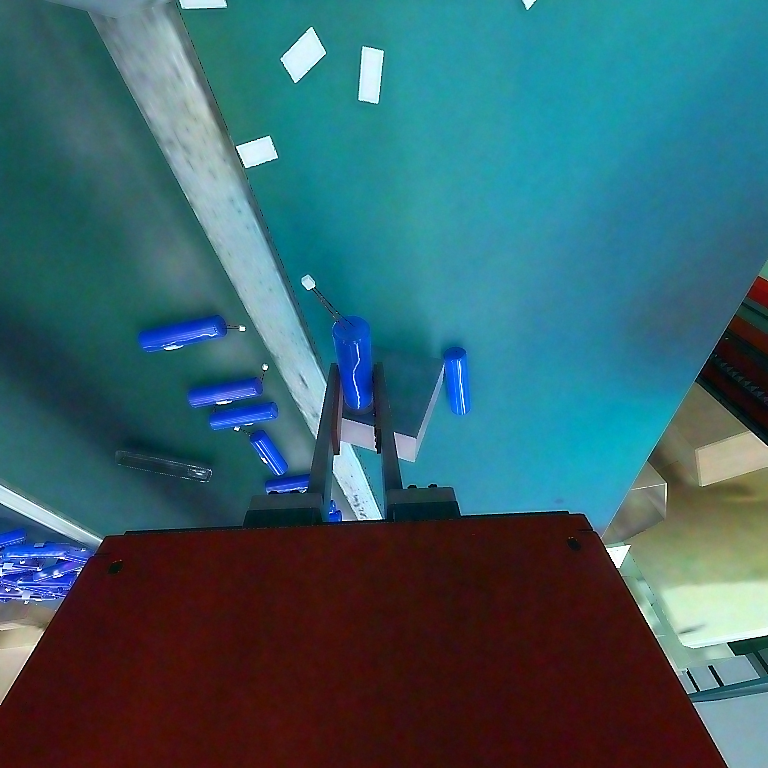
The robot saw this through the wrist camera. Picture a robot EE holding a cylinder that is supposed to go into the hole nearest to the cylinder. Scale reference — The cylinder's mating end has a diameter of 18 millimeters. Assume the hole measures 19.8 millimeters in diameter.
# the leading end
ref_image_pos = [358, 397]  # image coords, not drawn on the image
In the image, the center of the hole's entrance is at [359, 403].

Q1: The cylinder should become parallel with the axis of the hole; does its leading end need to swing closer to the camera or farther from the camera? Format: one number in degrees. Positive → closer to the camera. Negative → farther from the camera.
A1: 16

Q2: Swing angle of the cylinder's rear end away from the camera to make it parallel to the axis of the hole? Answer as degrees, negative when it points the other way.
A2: 16

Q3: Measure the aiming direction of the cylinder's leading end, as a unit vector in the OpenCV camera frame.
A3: [0.00, 0.53, 0.85]

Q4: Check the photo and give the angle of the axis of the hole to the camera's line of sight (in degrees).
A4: 44

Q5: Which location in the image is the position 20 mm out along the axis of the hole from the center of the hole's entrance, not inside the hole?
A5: [357, 380]

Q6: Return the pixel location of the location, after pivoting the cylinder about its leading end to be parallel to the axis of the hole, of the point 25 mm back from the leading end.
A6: [355, 367]

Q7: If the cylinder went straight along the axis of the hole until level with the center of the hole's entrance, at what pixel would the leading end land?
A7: [359, 403]

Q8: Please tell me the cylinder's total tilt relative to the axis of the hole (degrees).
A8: 16
